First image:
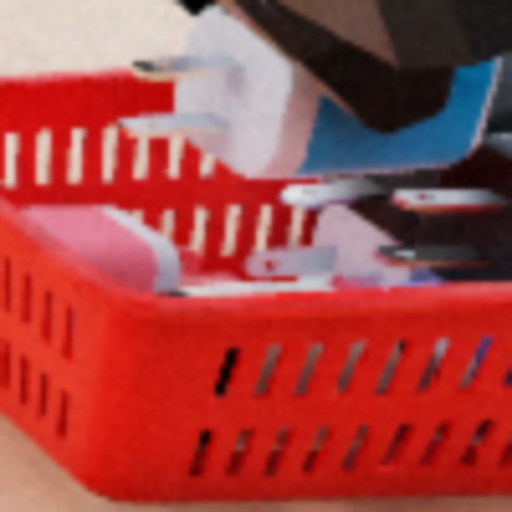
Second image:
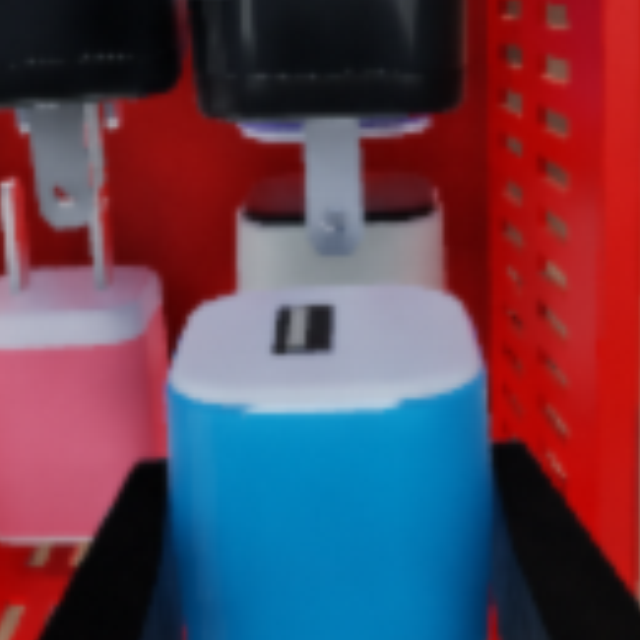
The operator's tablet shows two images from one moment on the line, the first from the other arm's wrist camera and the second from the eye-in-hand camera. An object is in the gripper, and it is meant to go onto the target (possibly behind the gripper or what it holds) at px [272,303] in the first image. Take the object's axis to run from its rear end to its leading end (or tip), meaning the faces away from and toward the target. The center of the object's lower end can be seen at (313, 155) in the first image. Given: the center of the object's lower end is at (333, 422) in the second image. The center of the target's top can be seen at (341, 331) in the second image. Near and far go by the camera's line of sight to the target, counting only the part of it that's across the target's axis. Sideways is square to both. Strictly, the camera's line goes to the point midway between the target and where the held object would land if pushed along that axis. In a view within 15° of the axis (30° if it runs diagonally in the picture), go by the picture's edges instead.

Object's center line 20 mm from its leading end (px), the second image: (332, 511)

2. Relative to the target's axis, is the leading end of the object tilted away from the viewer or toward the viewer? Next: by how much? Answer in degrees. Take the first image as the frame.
3° away

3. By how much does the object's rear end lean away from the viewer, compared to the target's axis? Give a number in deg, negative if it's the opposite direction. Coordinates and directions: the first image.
-3
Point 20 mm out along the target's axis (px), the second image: (338, 383)
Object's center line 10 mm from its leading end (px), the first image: (322, 110)
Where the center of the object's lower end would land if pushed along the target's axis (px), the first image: (273, 302)
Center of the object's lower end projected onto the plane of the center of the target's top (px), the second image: (339, 329)
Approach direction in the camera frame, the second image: [0.04, -0.25, 0.97]

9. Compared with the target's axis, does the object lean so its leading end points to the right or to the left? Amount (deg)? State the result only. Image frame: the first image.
2° right

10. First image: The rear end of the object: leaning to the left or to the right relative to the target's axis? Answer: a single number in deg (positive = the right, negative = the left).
-2
